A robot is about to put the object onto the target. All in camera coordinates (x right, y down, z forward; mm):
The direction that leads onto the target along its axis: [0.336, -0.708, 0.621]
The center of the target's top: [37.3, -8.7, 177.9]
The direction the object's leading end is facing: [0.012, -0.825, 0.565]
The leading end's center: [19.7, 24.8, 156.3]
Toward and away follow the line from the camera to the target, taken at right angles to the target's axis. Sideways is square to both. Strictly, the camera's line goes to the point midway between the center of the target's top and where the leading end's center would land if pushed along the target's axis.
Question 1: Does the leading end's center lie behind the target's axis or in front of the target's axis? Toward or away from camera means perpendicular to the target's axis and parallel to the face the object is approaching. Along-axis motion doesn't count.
behind
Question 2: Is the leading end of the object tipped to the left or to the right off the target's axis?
left
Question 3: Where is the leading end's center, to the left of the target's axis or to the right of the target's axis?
left
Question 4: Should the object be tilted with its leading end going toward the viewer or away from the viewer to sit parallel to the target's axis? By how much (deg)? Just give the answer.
6 degrees away
